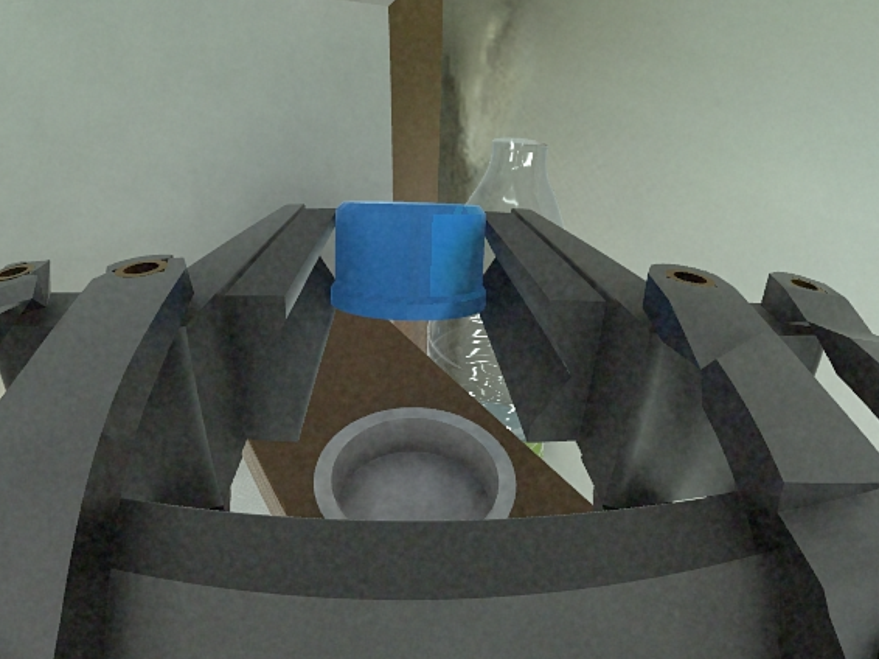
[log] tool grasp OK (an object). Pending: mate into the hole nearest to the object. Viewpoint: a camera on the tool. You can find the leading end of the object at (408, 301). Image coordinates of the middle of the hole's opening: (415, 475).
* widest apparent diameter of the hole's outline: 168 px
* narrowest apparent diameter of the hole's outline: 127 px
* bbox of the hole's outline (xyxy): [331, 418, 498, 545]
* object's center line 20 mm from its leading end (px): (410, 206)
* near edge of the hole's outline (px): (413, 546)
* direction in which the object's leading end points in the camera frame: [-0.03, 0.97, 0.24]
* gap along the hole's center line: 0.0329 m
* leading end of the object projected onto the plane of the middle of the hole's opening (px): (405, 414)
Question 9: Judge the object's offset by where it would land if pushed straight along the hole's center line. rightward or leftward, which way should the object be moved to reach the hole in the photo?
rightward
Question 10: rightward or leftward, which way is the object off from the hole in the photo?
leftward
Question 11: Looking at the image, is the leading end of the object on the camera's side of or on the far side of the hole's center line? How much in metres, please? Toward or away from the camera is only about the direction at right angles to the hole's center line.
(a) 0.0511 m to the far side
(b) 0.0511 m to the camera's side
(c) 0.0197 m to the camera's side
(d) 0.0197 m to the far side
d
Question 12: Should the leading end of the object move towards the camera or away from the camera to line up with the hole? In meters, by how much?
towards, 0.0197 m
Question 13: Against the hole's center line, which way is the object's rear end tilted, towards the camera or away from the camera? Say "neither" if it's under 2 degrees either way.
away
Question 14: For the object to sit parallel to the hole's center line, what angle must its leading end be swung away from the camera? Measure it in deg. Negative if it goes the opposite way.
+18
